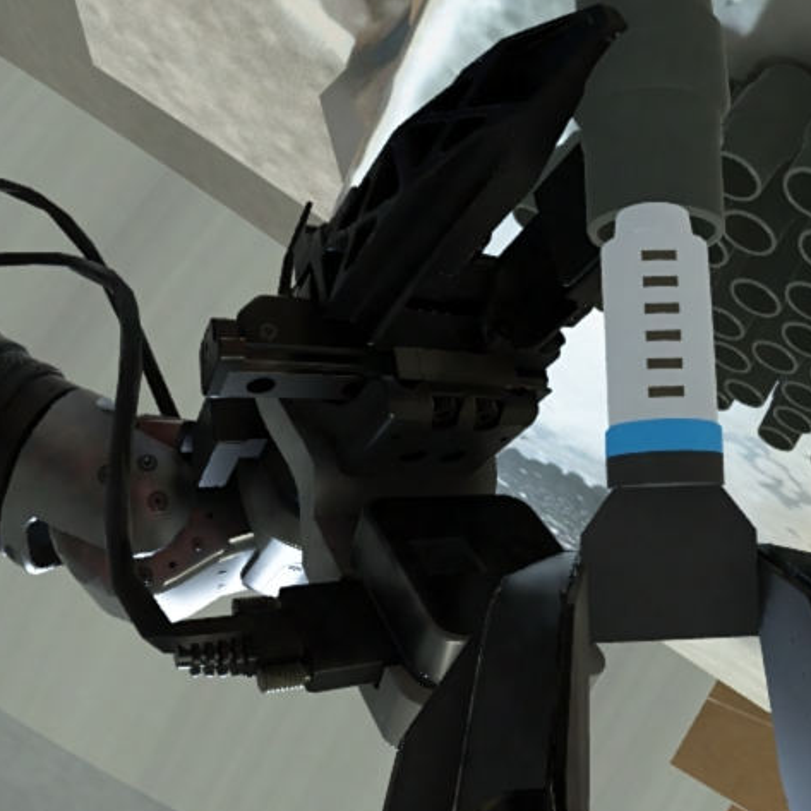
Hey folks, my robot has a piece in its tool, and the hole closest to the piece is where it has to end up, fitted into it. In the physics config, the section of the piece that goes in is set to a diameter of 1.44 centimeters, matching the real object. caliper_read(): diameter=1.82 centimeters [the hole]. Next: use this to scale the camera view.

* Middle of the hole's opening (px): (656, 235)
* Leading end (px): (652, 216)
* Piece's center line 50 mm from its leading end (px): (669, 577)
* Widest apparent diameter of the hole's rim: 121 px
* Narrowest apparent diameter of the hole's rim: 43 px
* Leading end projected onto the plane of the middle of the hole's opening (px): (652, 208)

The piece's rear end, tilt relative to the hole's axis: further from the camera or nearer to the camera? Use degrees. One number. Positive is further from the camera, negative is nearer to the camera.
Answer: 0

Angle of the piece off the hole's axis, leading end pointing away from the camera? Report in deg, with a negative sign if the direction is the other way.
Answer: 0

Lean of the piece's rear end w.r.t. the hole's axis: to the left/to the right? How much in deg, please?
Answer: 0°

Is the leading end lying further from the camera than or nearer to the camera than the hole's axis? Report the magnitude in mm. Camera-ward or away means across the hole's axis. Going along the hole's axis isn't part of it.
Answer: Nearer, 10.7 mm
